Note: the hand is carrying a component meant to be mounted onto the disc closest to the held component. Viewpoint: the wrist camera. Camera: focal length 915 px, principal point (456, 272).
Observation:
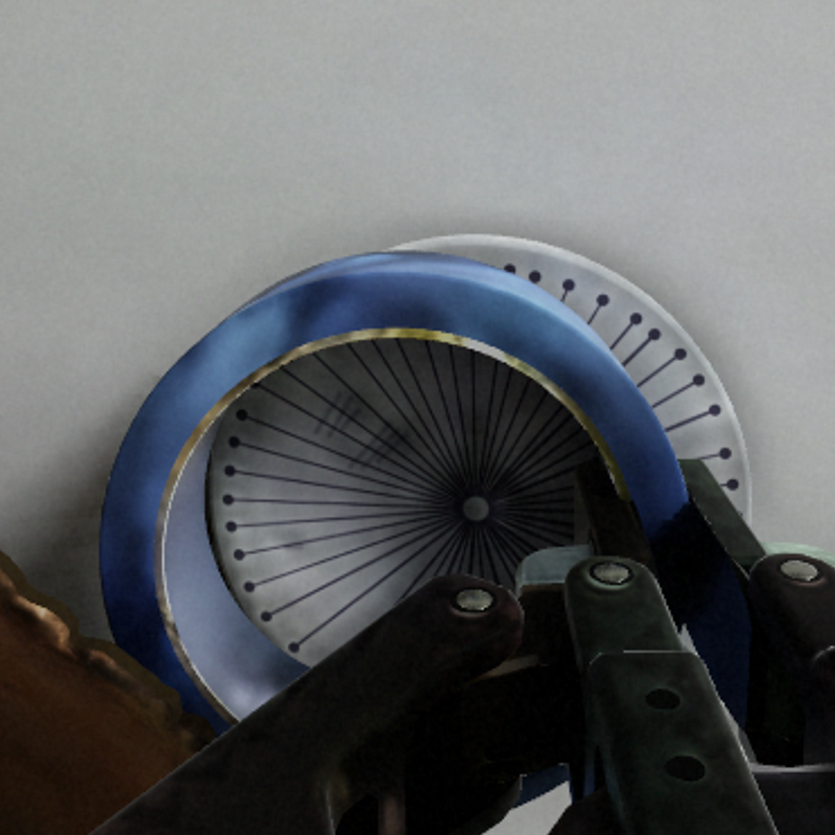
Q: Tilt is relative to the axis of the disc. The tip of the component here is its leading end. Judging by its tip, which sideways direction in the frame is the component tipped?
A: Left
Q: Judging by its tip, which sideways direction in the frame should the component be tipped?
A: Right
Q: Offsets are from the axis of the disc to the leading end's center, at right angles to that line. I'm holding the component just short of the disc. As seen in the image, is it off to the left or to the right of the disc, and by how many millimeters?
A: To the left, 13 mm
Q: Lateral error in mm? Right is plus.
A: -13 mm
